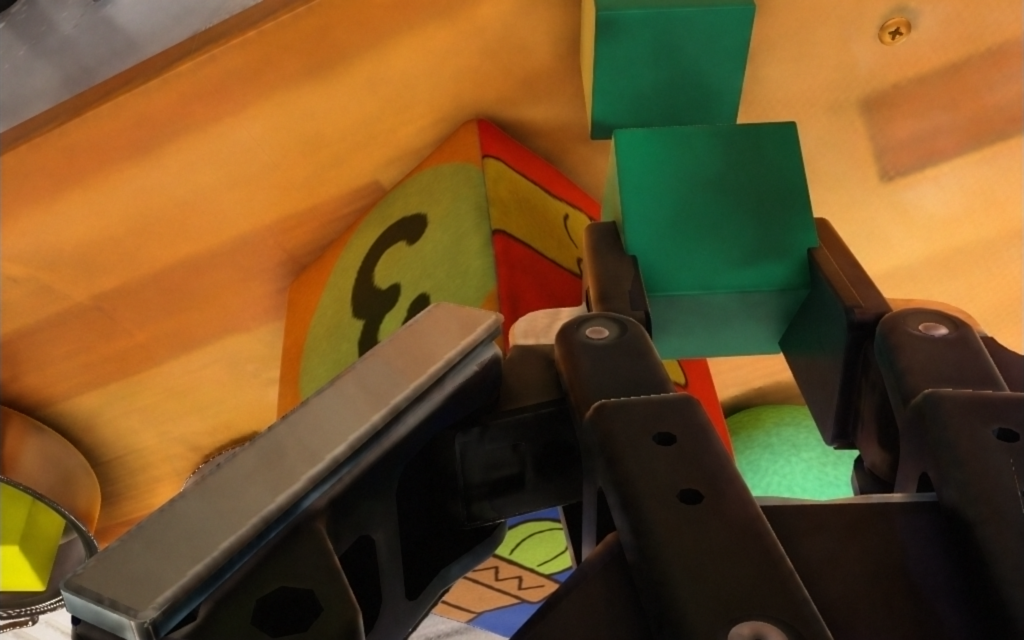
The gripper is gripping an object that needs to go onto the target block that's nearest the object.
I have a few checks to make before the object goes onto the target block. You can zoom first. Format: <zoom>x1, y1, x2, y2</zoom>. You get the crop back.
<zoom>430, 0, 990, 560</zoom>
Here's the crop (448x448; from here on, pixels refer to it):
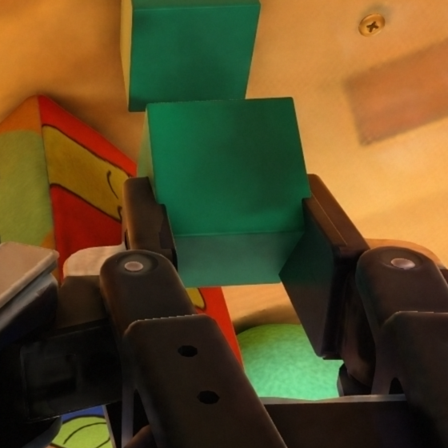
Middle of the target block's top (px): x=191, y=62
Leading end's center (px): x=208, y=136
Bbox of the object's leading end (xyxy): [135, 95, 293, 172]
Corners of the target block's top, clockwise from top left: x=131, y=8, x=262, y=3, x=244, y=109, x=127, y=114
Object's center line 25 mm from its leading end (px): x=222, y=243
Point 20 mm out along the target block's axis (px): x=203, y=113
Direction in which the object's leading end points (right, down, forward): [-0.05, -0.93, 0.38]
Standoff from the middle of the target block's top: 28.3 mm
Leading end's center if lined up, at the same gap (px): x=209, y=137
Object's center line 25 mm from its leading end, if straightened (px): x=227, y=218

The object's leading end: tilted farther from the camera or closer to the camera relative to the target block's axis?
Closer

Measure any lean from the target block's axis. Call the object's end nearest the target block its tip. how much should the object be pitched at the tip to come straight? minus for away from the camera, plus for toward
-20°

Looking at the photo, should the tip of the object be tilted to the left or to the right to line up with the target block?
To the left.

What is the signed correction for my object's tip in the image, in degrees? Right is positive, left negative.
-5°

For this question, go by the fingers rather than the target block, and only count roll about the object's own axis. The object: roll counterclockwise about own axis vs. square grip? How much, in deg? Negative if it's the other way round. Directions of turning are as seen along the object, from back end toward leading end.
-1
